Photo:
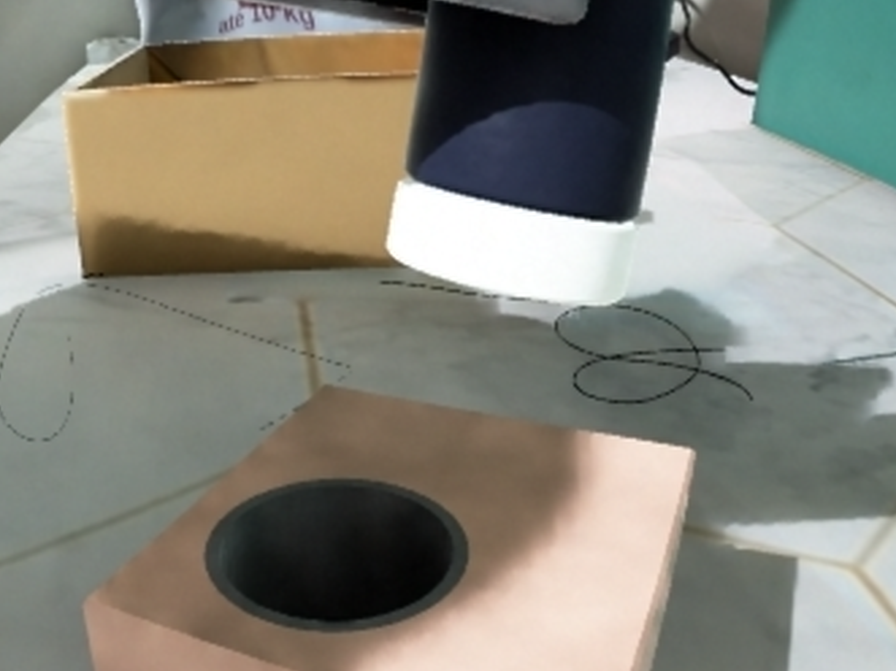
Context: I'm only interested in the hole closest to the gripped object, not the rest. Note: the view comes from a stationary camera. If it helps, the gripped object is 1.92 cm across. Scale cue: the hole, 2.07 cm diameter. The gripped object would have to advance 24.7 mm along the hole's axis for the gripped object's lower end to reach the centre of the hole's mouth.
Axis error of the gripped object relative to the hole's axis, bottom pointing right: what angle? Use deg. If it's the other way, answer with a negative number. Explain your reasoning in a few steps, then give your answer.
Bottom at (505, 273)
10 mm back along its center line: (528, 148)
If it were straight, that would be at (507, 149)
The difference has a component of 23.3 px right
At about 12.8 px/mm, that's 23.3 / 12.8 = 1.8 mm
Its back end leans asin(1.8 / 10) = 10° that way, so its bottom points left
So: -10
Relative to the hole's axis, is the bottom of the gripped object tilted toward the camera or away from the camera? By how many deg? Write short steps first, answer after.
If it were straight, the gripped object would be seen about 71° from end-on
It's seen about 81° from end-on
Its back end leans 81 - 71 = 10° away from the camera, so its bottom points toward the camera
So: 10° toward
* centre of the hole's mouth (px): (336, 546)
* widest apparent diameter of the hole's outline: 233 px
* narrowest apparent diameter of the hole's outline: 135 px
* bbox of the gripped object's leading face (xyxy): [387, 245, 622, 307]
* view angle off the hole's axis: 55°
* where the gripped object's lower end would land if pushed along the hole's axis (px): (490, 535)
